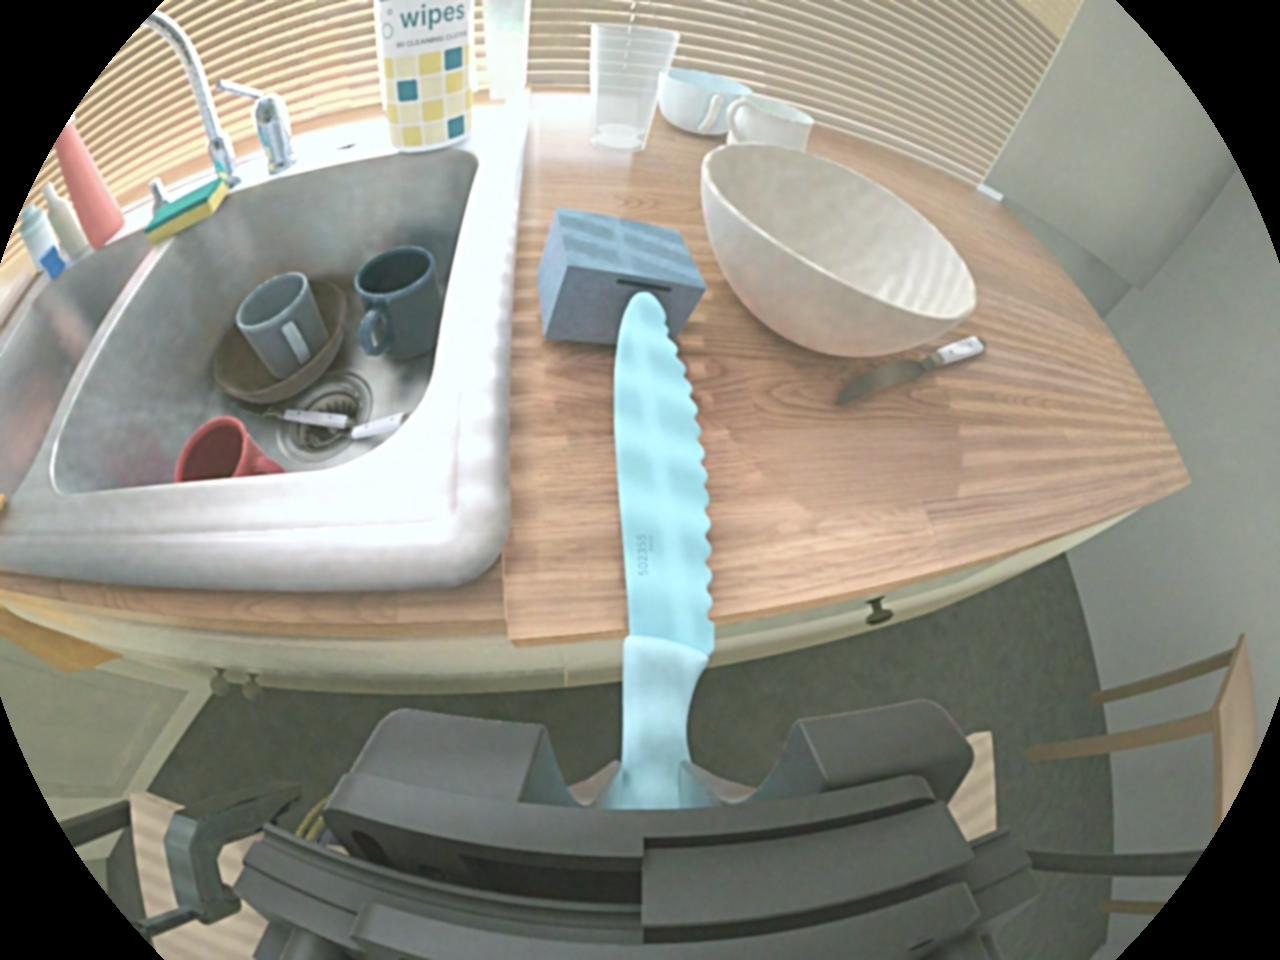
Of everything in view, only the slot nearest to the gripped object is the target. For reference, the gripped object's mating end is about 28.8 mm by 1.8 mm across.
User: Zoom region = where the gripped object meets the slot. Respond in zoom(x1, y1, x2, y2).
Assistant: zoom(530, 240, 770, 480)
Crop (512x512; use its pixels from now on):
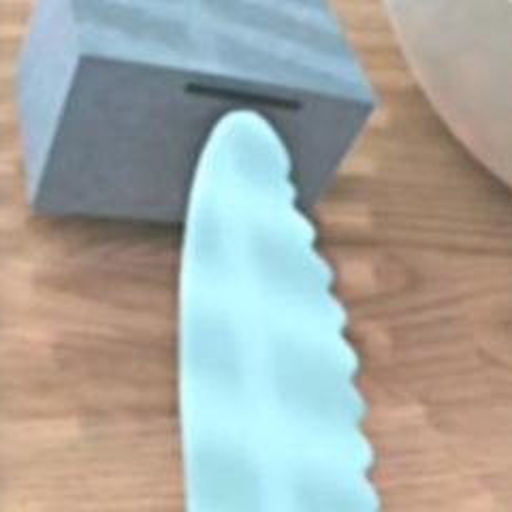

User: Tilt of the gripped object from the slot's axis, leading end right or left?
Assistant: Right

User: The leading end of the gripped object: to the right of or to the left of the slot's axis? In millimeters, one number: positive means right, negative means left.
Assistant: -0.6

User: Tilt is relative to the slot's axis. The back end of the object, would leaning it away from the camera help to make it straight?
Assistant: No

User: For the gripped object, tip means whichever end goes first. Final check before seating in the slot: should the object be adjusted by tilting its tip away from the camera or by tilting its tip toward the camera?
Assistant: It should be adjusted by tilting its tip 2° away from the camera.
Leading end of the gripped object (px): (248, 113)
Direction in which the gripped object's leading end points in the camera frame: [-0.02, -0.93, 0.36]
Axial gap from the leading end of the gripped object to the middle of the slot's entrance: 5.8 mm
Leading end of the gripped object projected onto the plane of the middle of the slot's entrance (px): (242, 97)
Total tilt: 12 degrees
